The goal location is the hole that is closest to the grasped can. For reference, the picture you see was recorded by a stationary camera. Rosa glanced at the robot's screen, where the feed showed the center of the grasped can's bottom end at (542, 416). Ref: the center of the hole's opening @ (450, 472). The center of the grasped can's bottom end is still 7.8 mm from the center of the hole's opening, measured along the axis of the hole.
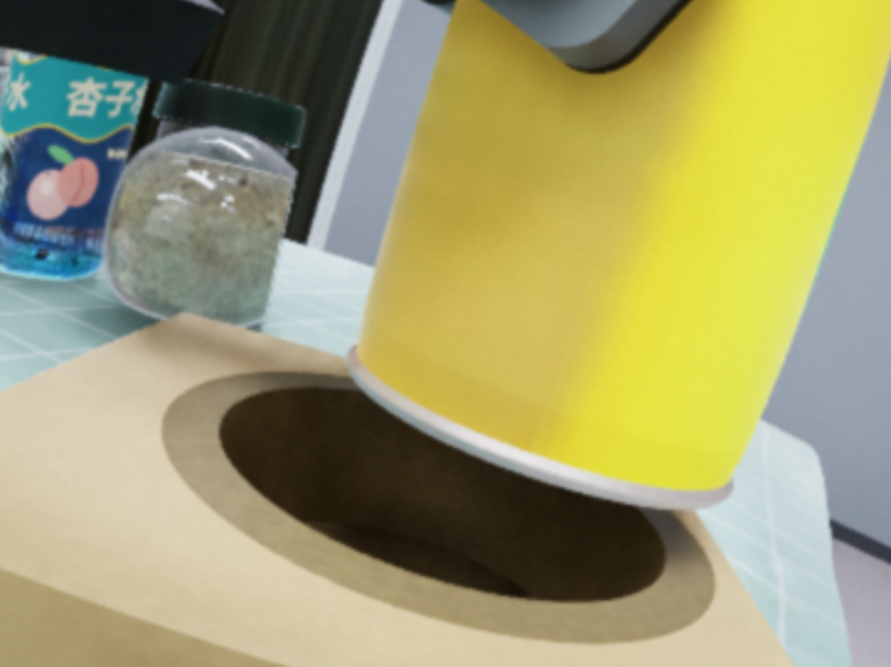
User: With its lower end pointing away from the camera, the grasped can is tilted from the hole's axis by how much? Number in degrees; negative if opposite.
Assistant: +1
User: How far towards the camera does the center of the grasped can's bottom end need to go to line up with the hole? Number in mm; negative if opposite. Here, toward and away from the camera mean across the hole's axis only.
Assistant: +9.2
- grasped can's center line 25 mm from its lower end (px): (608, 224)
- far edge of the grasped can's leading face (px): (548, 378)
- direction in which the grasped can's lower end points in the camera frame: [-0.29, 0.88, 0.38]
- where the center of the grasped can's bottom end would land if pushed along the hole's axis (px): (521, 472)
